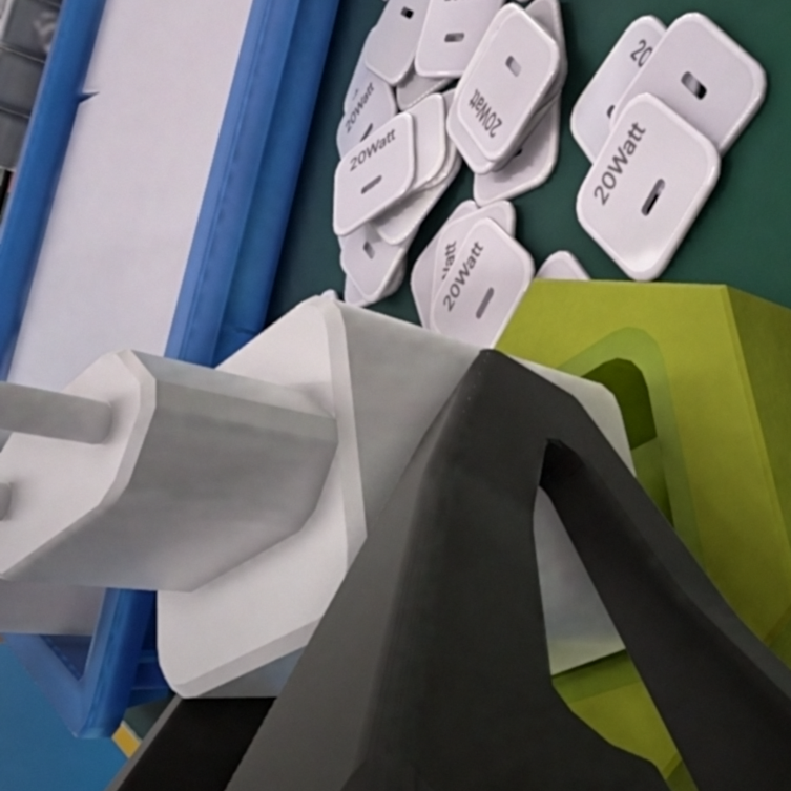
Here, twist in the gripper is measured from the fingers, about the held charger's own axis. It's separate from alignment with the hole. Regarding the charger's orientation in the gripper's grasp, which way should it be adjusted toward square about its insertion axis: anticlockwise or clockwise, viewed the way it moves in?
Anticlockwise

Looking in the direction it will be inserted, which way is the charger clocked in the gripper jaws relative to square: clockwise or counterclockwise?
Clockwise

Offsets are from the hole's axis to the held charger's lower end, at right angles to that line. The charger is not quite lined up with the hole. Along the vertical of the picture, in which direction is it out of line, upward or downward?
Downward

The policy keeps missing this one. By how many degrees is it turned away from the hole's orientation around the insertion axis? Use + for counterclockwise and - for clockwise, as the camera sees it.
2°

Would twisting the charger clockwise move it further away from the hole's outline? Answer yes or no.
No

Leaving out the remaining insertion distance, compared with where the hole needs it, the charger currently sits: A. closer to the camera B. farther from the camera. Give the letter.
A

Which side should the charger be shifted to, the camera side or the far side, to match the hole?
The far side, 5.1 mm.

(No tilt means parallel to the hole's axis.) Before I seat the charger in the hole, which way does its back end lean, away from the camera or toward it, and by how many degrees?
Toward the camera, by 8 degrees.

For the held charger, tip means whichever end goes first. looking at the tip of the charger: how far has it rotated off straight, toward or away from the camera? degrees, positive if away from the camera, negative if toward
+8°

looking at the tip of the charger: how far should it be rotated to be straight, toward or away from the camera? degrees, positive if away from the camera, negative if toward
-8°
